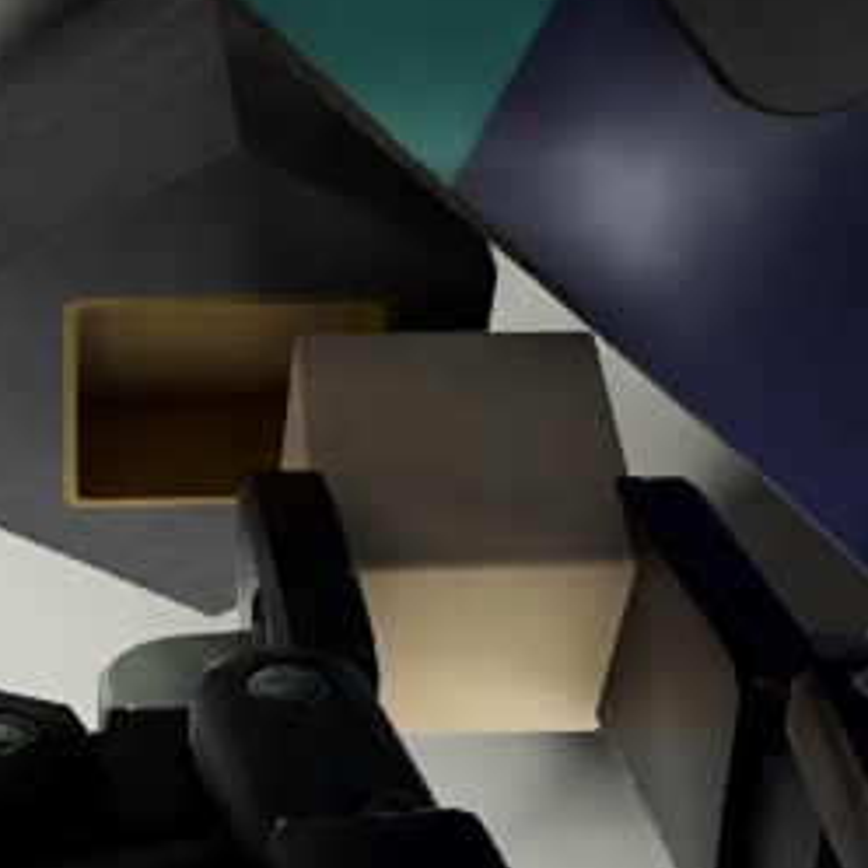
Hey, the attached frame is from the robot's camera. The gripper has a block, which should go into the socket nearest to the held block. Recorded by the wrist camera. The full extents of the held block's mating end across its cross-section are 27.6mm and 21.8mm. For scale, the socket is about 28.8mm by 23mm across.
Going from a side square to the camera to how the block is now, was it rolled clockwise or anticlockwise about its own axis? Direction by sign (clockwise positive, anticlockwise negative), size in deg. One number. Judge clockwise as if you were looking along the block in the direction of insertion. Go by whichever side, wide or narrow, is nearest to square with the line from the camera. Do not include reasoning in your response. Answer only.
15.9

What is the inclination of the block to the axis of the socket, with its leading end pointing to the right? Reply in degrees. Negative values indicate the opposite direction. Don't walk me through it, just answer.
1.1

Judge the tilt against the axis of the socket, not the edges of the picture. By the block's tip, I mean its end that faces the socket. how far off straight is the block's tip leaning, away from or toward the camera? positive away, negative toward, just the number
-5.6°

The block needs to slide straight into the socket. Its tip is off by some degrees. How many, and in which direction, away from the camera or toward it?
5.6 degrees, toward the camera.

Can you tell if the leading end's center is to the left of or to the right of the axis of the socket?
Right

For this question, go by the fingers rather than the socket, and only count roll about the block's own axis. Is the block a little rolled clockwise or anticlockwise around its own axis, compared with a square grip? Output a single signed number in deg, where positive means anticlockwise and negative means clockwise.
-0.9

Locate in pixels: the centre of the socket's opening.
(225, 404)

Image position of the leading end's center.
(428, 417)

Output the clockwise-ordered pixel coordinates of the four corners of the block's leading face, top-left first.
(293, 329), (594, 325), (552, 498), (275, 501)

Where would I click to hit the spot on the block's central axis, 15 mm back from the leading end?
(453, 533)

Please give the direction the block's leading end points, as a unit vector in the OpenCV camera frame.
[-0.03, -0.72, 0.70]

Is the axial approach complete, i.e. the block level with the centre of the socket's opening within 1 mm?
No

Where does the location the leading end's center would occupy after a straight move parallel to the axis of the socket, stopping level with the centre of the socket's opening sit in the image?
(419, 380)

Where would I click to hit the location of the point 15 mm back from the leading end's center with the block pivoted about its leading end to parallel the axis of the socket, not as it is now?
(454, 520)

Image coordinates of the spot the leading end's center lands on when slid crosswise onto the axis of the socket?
(230, 442)
